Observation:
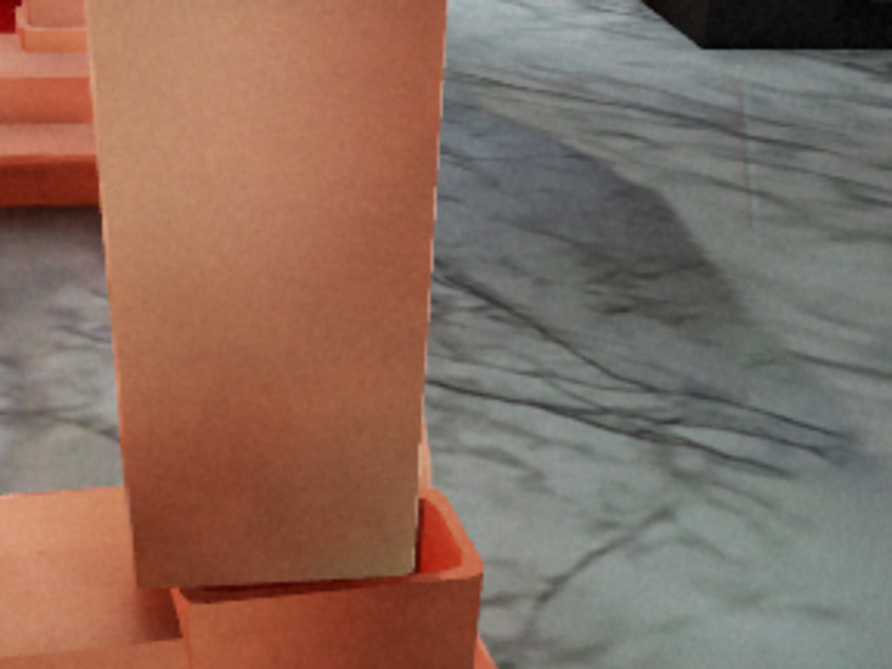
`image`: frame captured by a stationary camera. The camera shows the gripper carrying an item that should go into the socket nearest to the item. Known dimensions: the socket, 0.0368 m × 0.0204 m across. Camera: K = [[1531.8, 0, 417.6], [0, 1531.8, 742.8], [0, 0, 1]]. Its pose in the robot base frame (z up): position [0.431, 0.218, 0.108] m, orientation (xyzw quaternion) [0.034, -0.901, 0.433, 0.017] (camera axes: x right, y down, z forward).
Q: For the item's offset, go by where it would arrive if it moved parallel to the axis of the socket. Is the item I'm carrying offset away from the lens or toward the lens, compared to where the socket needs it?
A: It's offset toward the lens.

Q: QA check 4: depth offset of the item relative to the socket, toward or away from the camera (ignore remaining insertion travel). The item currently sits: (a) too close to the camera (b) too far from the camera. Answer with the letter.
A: a

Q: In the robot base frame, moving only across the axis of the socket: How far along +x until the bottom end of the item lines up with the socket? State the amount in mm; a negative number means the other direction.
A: -6.4

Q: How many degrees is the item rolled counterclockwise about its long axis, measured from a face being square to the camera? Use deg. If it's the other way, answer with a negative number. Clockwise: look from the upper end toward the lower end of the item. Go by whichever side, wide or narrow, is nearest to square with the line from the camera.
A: 5

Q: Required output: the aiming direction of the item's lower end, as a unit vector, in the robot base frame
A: [-0.01, -0.03, -1.00]

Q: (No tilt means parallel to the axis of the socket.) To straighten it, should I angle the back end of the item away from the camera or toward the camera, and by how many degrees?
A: Away from the camera, 2 degrees

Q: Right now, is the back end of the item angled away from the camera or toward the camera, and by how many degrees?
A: Toward the camera, 2 degrees

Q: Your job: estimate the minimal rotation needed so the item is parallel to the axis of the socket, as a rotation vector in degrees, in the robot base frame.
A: [2, 0, 0]

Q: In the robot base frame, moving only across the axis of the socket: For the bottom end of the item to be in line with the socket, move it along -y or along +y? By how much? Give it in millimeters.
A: 4.1 mm -y

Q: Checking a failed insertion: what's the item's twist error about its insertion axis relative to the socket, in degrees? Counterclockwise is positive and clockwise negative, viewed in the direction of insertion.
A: -6°

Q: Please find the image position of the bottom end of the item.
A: [269, 539]

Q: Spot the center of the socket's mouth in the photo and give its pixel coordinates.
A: [320, 542]

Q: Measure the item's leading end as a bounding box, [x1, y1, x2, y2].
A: [127, 494, 416, 590]

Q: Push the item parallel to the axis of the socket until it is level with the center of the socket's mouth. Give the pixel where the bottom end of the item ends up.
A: [269, 554]

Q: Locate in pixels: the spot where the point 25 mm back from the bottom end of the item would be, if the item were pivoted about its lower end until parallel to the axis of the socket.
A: [269, 362]

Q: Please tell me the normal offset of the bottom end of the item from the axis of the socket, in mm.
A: 7.6
